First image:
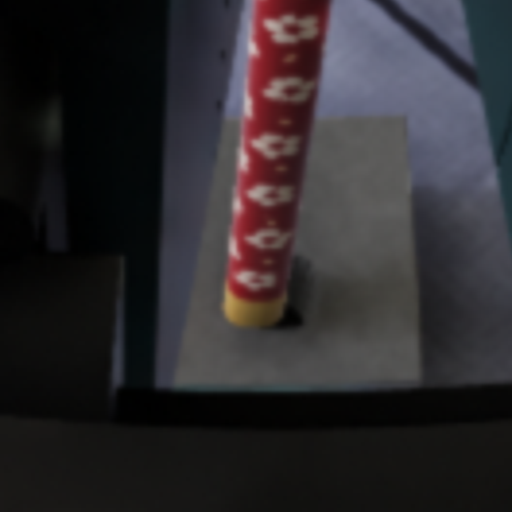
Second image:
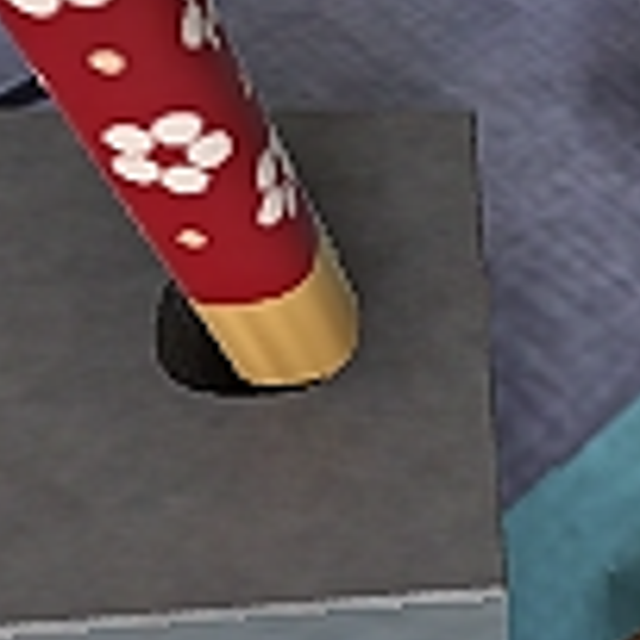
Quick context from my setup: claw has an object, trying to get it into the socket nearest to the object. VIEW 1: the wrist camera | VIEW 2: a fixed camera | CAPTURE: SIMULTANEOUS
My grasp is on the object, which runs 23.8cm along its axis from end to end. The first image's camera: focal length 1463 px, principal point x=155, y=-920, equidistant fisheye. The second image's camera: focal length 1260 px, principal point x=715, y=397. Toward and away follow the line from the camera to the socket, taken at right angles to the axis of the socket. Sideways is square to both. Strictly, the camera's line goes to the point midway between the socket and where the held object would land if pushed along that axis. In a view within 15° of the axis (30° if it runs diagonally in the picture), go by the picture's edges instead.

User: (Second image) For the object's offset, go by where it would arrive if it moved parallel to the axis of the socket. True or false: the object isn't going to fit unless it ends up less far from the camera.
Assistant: False
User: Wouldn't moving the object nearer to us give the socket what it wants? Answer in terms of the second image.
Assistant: No
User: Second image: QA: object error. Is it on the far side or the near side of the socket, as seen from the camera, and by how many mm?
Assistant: Near side, 3.5 mm
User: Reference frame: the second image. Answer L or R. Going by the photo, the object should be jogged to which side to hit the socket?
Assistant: L
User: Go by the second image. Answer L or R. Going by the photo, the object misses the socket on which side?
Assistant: R
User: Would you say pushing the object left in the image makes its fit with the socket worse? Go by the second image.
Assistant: No
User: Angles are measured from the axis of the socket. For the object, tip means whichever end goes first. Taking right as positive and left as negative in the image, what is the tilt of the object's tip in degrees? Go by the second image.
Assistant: 11°
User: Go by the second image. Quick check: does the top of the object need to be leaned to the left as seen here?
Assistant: No.
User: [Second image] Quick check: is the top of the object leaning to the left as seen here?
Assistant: Yes.
